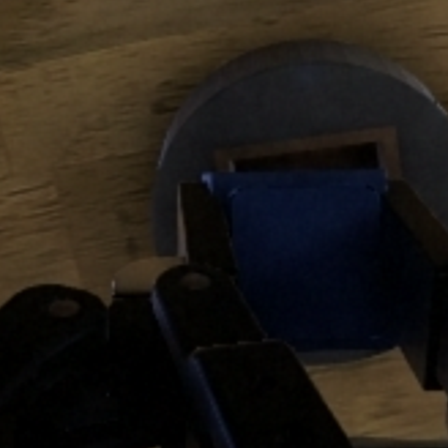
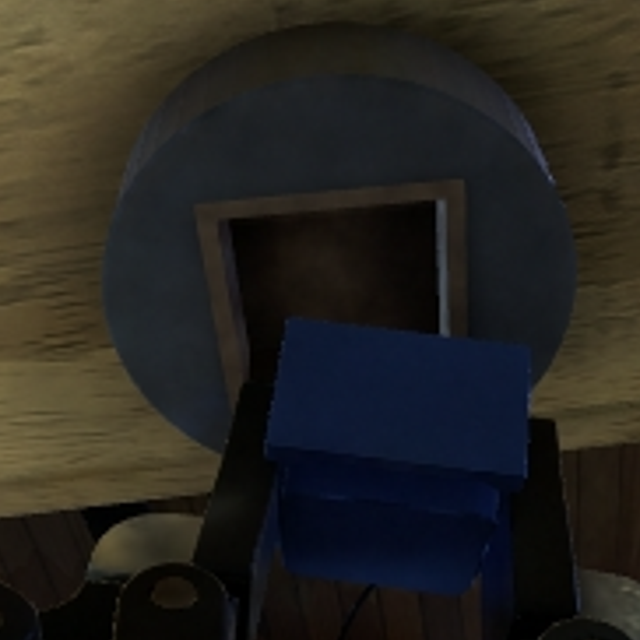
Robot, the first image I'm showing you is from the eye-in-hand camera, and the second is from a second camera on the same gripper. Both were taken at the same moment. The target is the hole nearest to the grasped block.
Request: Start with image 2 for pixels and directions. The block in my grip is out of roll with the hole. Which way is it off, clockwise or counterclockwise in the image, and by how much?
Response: Clockwise, by 8°.
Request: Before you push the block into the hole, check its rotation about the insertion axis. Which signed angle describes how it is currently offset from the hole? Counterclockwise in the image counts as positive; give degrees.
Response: -8°
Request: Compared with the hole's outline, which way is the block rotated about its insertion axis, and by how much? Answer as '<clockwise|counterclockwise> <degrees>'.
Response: clockwise 8
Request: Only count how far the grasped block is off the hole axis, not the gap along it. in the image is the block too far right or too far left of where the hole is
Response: too far right
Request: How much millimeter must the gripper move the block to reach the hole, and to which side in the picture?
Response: 7.4 mm to the left
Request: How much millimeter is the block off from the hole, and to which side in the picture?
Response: 7.4 mm to the right
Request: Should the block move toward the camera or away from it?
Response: toward
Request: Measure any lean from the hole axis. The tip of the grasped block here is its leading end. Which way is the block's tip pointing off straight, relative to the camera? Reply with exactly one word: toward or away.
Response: toward
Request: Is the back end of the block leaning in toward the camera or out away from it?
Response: away
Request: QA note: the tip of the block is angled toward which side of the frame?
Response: Right
